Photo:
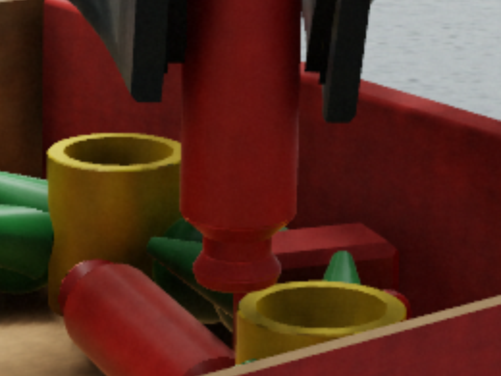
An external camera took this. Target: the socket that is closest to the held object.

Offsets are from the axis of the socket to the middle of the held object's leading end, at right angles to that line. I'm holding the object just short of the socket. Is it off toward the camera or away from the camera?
It's off toward the camera.
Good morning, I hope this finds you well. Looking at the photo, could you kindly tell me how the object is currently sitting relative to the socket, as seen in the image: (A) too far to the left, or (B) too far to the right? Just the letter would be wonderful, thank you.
A
